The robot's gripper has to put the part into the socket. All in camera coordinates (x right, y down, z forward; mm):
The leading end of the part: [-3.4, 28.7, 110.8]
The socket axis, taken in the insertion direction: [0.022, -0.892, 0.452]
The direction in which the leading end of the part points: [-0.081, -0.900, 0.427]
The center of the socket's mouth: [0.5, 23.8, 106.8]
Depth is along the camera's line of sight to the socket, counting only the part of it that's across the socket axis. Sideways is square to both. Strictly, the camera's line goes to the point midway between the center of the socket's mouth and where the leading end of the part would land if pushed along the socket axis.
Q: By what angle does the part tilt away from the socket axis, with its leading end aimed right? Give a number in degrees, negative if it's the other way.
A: -5.9
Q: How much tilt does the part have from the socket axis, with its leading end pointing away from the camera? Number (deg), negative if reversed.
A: -1.4
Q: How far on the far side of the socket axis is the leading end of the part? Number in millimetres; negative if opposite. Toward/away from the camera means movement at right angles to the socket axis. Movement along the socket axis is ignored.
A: 5.8
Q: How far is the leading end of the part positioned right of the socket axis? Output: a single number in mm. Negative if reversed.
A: -3.7
